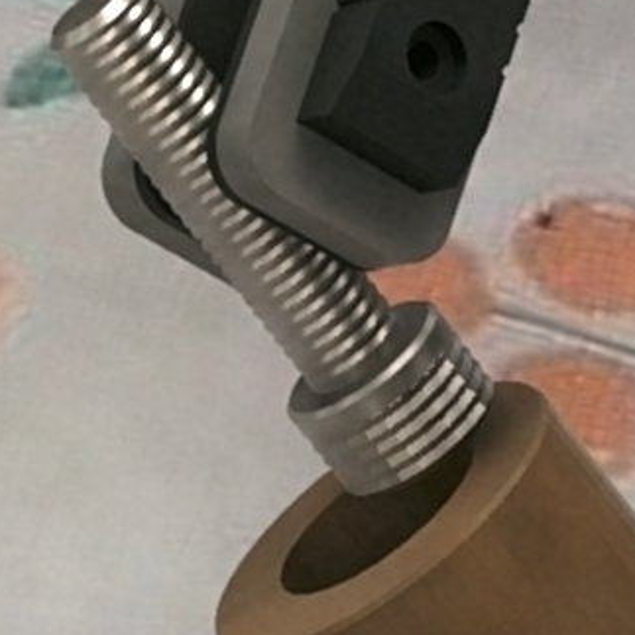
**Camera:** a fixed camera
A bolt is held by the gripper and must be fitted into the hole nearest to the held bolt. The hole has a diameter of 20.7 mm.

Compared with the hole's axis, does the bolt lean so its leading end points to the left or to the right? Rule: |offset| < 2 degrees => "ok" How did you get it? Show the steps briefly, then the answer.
Leading end at [424, 442]
30 mm back along its center line: [223, 181]
If it were straight, that would be at [220, 182]
The difference has a component of 3.3 px to the right
At about 11.69 px/mm, that's 3.3 / 11.69 = 0.3 mm
Its back end leans asin(0.3 / 30) = 1° that way, so its leading end points to the left
Answer: ok
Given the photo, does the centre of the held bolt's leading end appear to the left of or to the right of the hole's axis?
right
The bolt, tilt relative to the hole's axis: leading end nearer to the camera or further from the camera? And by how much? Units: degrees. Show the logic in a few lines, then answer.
If it were straight, the bolt would be seen about 71° from end-on
It's seen about 70° from end-on
Its back end leans 71 - 70 = 1° nearer to the camera, so its leading end points further from the camera
Answer: further, 1 degree
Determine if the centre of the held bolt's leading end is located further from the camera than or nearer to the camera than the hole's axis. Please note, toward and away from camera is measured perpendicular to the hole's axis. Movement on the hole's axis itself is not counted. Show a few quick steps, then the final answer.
Leading end at [424, 442], hole at [376, 514]
Gap along the axis ≈ 1.5 mm
Pushed straight in, it lands at [434, 455]
Its miss has a component of 10.7 px further from the camera
Scale that way ≈ 3.79 px/mm
Offset = 10.7 / 3.79 = 2.8 mm
Answer: further
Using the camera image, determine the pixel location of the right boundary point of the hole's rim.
[470, 440]
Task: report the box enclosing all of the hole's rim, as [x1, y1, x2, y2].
[279, 434, 474, 594]
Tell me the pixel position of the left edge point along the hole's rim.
[282, 588]
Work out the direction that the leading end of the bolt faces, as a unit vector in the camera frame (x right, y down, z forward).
[0.59, 0.74, 0.30]
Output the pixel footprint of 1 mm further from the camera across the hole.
3.8
